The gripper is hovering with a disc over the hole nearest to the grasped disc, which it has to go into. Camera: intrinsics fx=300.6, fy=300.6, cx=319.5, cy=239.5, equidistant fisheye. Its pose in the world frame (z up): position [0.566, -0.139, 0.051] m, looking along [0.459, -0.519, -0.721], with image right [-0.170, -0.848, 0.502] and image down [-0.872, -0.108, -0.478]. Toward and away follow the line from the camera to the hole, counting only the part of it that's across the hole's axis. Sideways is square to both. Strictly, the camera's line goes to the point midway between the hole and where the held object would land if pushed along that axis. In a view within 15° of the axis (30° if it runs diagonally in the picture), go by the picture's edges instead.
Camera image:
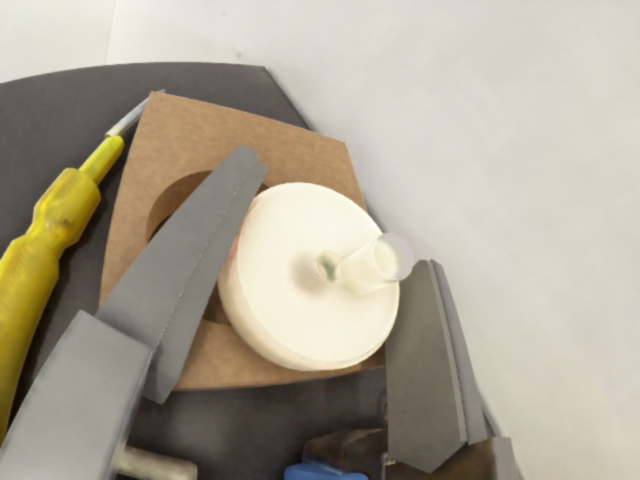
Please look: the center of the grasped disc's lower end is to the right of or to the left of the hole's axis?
right

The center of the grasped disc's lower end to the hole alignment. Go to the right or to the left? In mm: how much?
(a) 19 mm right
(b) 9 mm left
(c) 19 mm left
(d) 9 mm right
c

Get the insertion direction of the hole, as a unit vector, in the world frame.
[0.00, 0.00, -1.00]

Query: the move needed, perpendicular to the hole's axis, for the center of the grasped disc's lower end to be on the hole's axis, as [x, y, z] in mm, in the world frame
[11.8, 15.1, 0.0]

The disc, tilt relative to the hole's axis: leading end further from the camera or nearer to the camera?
further

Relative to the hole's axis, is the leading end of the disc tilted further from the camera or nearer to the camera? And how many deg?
further, 5°

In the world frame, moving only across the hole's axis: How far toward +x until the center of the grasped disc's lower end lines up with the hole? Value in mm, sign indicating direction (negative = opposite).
+12

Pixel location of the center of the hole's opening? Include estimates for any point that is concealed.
(234, 238)

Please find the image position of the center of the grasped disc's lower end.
(302, 282)

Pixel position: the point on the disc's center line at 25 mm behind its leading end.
(368, 240)

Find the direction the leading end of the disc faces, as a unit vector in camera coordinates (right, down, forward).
[-0.49, 0.39, 0.78]

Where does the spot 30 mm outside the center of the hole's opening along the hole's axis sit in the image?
(287, 151)

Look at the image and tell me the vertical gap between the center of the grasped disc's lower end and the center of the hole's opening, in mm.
3 mm

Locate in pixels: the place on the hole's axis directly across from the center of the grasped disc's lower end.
(238, 231)

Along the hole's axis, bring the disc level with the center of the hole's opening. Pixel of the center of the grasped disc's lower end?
(296, 287)

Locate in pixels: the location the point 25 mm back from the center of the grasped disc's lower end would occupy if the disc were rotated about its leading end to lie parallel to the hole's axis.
(368, 228)
